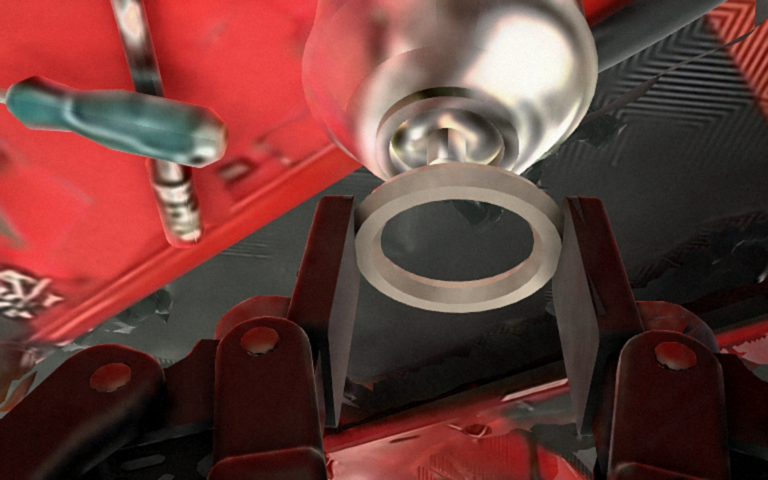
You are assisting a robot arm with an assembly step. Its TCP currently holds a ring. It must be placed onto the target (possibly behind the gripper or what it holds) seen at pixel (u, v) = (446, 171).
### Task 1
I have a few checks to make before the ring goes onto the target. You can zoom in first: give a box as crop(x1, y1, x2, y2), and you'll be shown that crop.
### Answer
crop(240, 90, 560, 410)
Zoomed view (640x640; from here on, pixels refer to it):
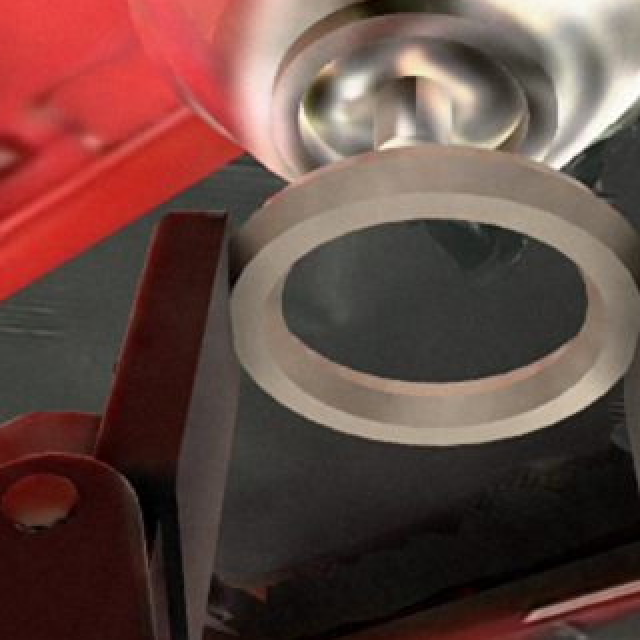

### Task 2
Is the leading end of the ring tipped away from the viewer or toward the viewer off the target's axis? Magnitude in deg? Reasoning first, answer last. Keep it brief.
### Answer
If it were straight, the ring would be seen about 52° from end-on
It's seen about 51° from end-on
Its tail end leans 52 - 51 = 1° toward the viewer, so its leading end points away from the viewer
Answer: 1° away

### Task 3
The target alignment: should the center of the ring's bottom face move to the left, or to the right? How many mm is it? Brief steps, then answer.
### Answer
Leading end at (433, 286), target at (412, 162)
Gap along the axis ≈ 16.4 mm
Pushed straight on, it lands at (432, 159)
Its miss has a component of 20.0 px to the right
Scale that way ≈ 9.84 px/mm
Offset = 20.0 / 9.84 = 2.0 mm
Answer: 2.0 mm left
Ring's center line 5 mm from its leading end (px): (433, 328)
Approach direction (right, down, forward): [0.06, -0.79, 0.61]
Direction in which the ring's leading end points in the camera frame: [0.06, -0.78, 0.62]
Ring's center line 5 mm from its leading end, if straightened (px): (433, 328)
